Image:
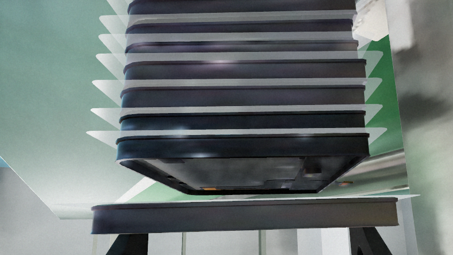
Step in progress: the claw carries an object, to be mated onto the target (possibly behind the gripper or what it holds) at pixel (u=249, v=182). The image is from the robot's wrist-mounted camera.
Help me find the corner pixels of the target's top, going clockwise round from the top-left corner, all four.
(101, 160), (373, 154), (318, 193), (188, 196)
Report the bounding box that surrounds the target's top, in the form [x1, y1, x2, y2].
[101, 154, 373, 196]
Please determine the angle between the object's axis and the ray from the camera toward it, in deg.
87
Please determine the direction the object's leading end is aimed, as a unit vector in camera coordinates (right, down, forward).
[-0.03, -0.98, 0.22]
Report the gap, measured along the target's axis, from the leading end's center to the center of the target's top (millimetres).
15
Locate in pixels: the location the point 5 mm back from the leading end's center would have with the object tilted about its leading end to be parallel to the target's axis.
(250, 221)
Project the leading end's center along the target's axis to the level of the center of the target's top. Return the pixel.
(249, 178)
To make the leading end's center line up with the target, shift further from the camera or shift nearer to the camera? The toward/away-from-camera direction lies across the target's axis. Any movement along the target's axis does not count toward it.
Further
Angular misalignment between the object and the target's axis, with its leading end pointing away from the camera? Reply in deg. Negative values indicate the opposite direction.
-1
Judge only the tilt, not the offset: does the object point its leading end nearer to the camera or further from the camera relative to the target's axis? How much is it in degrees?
1° nearer
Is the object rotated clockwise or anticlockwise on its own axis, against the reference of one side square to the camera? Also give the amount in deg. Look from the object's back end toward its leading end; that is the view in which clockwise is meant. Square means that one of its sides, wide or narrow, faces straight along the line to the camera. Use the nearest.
2° anticlockwise
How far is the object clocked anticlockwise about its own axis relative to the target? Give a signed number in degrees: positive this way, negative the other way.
-1
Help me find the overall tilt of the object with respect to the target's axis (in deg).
1
